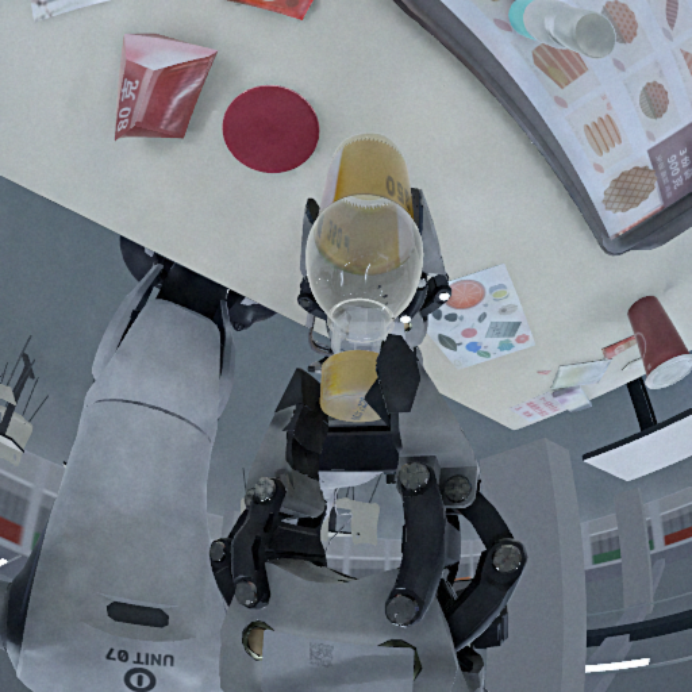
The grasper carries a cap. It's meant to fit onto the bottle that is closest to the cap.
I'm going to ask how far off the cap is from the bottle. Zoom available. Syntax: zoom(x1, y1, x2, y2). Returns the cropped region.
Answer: zoom(300, 270, 460, 430)
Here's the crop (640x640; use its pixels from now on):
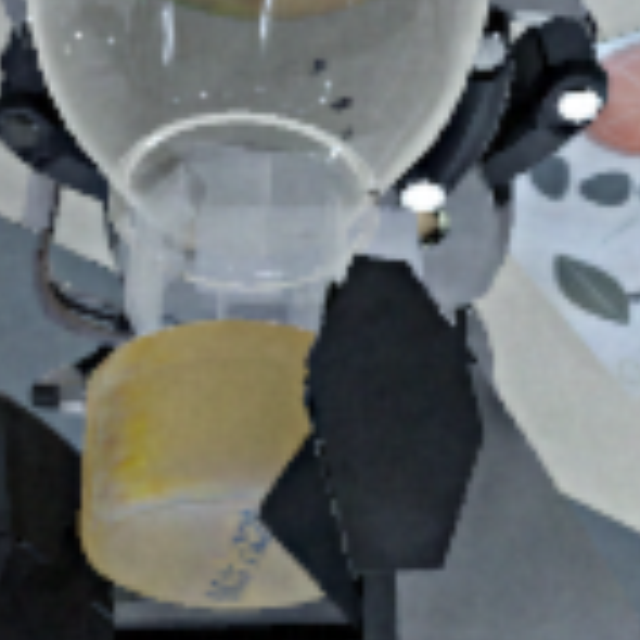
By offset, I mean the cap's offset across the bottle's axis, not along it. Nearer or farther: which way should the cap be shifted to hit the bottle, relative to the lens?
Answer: Farther
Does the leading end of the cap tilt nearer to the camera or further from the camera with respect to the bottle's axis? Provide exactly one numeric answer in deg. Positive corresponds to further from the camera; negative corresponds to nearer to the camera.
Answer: -1
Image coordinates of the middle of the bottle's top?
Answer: (237, 327)
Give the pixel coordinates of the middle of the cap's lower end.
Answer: (236, 397)
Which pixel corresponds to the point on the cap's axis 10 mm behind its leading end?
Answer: (234, 489)
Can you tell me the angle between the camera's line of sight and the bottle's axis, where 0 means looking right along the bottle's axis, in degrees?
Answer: 56°
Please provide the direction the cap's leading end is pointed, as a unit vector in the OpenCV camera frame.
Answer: [0.03, -0.83, 0.55]
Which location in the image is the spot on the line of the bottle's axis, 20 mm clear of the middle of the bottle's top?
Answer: (230, 498)
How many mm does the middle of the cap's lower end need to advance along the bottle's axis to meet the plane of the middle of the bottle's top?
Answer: 11.1 mm
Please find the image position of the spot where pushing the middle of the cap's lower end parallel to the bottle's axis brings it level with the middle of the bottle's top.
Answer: (240, 304)
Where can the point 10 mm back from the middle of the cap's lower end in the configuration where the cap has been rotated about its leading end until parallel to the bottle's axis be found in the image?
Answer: (232, 488)
